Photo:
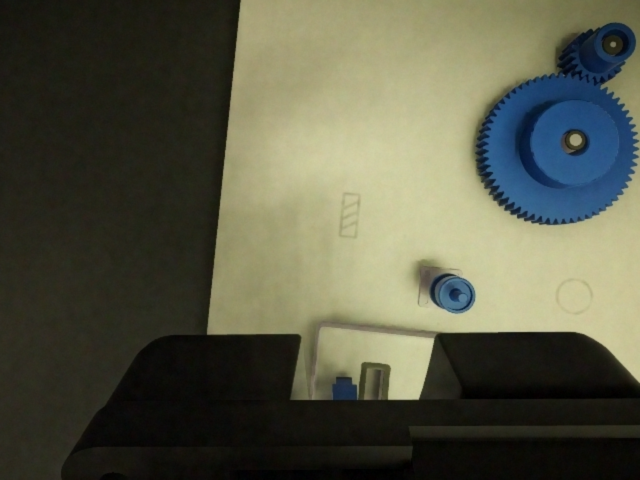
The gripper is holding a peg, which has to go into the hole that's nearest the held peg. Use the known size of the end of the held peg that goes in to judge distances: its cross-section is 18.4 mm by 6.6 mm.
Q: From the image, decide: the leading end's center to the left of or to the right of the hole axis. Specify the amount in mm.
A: Left, 12.7 mm

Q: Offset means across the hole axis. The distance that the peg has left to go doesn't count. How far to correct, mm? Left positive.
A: -12.7 mm

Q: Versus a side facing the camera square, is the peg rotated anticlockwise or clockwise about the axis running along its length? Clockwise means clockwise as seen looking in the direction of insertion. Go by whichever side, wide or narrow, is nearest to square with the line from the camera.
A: Clockwise

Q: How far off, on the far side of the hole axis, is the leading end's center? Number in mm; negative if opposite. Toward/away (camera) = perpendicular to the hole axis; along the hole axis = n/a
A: 0.6

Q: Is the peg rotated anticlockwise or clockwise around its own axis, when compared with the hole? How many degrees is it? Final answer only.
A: Anticlockwise, 5°
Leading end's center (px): (343, 398)
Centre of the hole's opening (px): (373, 392)
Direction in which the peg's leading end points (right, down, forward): [0.03, -0.09, 1.00]
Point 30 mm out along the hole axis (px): (381, 424)
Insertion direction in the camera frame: [0.05, 0.02, 1.00]
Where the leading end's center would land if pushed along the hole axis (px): (343, 397)
